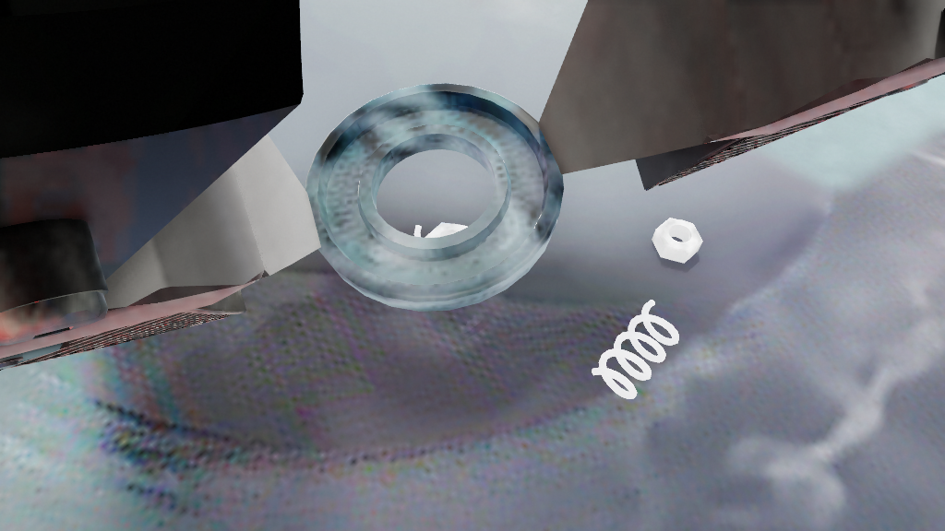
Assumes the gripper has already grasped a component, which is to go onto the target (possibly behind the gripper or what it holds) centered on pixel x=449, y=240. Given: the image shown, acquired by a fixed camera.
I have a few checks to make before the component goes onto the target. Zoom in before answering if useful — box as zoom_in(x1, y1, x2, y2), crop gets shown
zoom_in(230, 10, 620, 400)
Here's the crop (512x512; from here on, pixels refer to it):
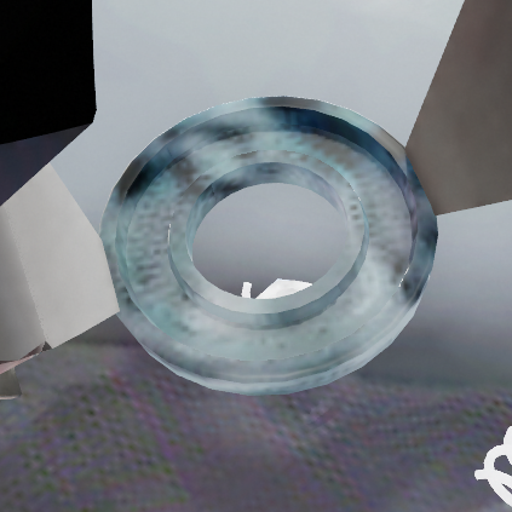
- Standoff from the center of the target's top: 7.2 mm
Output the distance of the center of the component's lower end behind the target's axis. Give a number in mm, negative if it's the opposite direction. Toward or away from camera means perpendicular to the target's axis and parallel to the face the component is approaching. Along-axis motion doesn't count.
4.4
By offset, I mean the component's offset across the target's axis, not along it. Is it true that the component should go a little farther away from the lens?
No
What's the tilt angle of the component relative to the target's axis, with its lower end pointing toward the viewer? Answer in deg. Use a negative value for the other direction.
-10
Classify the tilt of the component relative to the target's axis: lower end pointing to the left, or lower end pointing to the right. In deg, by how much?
Right, 6°
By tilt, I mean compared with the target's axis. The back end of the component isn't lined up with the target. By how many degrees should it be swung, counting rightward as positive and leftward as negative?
+6°
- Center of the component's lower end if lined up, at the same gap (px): (289, 269)
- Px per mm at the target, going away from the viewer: 5.2
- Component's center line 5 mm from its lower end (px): (266, 227)
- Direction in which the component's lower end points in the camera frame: [0.06, 0.45, 0.89]
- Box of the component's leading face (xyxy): [111, 121, 432, 396]
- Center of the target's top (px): (288, 301)
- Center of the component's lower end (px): (270, 246)
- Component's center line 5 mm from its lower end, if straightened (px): (270, 222)
